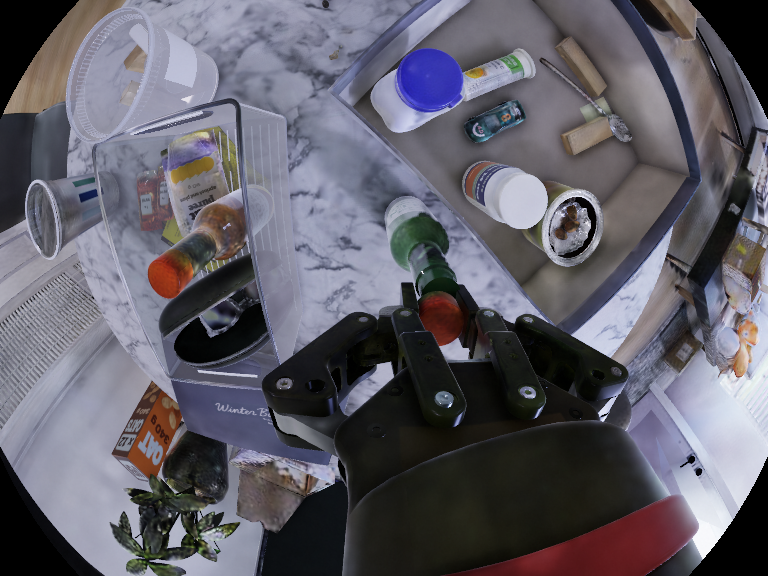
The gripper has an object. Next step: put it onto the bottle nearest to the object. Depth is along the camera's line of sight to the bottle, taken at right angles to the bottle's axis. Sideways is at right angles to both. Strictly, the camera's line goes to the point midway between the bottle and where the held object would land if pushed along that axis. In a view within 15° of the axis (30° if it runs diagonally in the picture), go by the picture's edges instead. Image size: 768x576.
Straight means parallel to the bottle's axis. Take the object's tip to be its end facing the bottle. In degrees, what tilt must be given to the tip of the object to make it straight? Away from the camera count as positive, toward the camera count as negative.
-5°
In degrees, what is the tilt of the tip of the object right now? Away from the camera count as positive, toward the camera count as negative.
+5°
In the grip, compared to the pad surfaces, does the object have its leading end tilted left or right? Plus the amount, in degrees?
0 degrees
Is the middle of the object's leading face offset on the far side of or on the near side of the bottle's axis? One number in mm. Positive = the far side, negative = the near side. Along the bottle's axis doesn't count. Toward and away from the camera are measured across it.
5.2
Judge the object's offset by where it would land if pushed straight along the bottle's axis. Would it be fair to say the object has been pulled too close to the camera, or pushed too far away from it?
pushed
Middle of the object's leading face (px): (435, 312)
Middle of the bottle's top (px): (441, 295)
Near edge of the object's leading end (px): (427, 292)
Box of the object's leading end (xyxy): [412, 290, 458, 332]
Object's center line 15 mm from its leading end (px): (440, 326)
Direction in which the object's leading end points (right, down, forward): [-0.01, -0.40, 0.92]
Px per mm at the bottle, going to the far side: 1.5
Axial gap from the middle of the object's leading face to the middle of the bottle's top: 5.8 mm
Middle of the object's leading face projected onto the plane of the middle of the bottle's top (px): (433, 306)
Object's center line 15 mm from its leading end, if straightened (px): (441, 328)
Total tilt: 5 degrees
